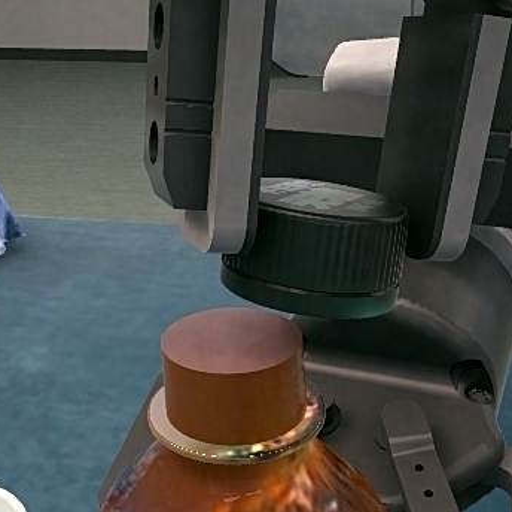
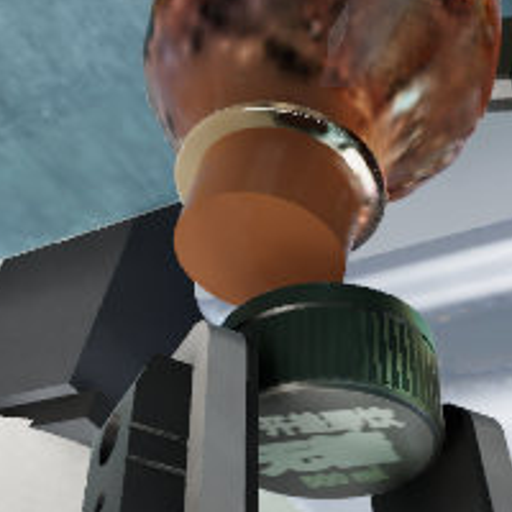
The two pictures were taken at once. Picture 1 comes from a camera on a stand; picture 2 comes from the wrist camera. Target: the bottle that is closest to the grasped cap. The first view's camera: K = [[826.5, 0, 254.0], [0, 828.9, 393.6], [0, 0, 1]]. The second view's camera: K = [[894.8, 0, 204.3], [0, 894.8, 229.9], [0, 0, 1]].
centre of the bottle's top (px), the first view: (231, 337)
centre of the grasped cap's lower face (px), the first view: (307, 288)
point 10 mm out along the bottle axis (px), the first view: (230, 285)
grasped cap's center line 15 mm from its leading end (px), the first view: (321, 201)
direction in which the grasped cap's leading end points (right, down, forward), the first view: [-0.12, 0.90, 0.41]
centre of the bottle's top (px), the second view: (258, 257)
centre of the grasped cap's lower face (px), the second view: (322, 349)
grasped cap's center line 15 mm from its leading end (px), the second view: (325, 445)
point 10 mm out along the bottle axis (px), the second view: (243, 310)
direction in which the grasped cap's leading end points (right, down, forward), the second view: [0.06, -0.73, 0.68]
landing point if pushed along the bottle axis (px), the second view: (330, 304)
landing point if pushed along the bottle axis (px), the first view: (306, 331)
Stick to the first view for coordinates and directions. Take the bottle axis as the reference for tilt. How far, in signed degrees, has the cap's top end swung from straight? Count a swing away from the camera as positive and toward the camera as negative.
+7°
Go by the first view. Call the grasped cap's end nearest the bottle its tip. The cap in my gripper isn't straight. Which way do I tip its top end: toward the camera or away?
Toward the camera.
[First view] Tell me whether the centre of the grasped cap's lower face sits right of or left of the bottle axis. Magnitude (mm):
right, 13.3 mm
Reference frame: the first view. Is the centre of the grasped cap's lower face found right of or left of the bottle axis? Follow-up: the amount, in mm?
right, 13.3 mm
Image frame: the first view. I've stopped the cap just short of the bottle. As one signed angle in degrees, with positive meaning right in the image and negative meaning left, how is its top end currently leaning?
8°
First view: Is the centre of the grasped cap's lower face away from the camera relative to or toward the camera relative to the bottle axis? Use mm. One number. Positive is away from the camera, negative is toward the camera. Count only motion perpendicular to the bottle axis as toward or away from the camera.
2.3
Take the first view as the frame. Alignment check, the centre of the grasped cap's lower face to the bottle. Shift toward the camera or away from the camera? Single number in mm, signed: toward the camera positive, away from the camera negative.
2.3
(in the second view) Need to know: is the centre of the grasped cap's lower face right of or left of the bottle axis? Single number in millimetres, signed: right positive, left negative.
11.7
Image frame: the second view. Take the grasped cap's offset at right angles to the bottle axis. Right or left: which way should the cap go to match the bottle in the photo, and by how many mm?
Left, 11.7 mm
